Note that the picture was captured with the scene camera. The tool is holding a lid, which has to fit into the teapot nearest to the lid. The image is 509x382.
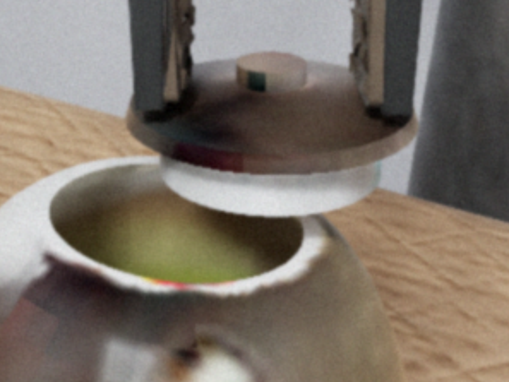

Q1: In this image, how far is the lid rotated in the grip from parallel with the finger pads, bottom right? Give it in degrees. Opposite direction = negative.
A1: 0
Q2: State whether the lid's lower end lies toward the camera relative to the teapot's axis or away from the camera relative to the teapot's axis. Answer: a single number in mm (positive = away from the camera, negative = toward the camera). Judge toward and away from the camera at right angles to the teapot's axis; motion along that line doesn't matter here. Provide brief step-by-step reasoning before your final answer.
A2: Bottom at (269, 166), teapot at (177, 216)
Gap along the axis ≈ 7.3 mm
Pushed straight in, it lands at (263, 207)
Its miss has a component of 20.0 px away from the camera
Scale that way ≈ 2.8 px/mm
Offset = 20.0 / 2.8 = 7.1 mm
Answer: 7.1
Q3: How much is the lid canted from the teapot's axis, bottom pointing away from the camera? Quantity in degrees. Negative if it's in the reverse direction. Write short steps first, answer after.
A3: Bottom at (269, 166)
10 mm back along its center line: (270, 107)
If it were straight, that would be at (277, 107)
The difference has a component of 0.2 px toward the camera
At about 2.16 px/mm, that's 0.2 / 2.16 = 0.1 mm
Its top leans asin(0.1 / 10) = 1° that way, so its bottom points away from the camera
Answer: 1
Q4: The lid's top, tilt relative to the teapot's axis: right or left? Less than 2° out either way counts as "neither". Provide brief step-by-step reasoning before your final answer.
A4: Bottom at (269, 166)
10 mm back along its center line: (270, 107)
If it were straight, that would be at (277, 107)
The difference has a component of 7.0 px left
At about 6.36 px/mm, that's 7.0 / 6.36 = 1.1 mm
Its top leans asin(1.1 / 10) = 6° that way, so its bottom points right
Answer: Left
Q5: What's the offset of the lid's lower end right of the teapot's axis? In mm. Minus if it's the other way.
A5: 13.4
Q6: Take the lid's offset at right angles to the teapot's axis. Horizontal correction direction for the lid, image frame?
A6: left
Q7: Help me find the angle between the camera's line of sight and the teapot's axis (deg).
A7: 64°
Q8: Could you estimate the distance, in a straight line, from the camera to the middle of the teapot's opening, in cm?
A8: 15.9 cm
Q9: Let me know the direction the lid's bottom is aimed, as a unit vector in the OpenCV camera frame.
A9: [0.00, 0.97, 0.24]
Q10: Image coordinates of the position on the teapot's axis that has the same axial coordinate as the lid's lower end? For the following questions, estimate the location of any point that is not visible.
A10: (182, 173)
